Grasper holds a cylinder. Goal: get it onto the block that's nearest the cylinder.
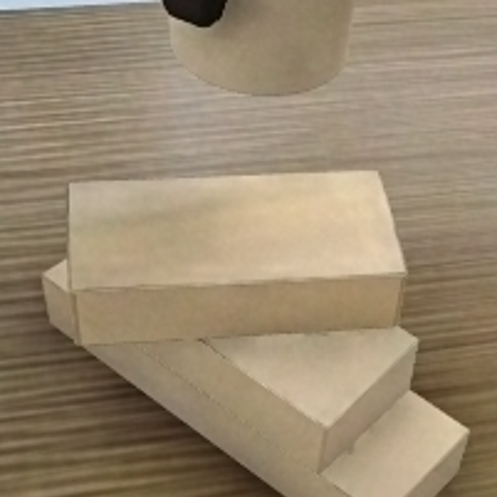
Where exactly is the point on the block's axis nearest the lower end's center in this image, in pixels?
(240,58)
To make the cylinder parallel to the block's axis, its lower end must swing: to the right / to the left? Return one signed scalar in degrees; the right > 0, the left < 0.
0
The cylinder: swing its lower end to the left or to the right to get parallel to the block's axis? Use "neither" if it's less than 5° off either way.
neither
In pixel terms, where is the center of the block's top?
(235,225)
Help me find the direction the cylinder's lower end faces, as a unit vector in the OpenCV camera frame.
[-0.10, 0.63, 0.77]
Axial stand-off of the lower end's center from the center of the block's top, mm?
35.5 mm
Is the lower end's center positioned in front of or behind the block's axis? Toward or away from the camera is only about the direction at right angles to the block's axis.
Behind
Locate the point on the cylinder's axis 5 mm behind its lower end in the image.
(261,17)
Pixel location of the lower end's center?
(259,45)
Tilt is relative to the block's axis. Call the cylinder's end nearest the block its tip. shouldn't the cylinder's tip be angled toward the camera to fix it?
no
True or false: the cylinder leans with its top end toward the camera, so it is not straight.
False
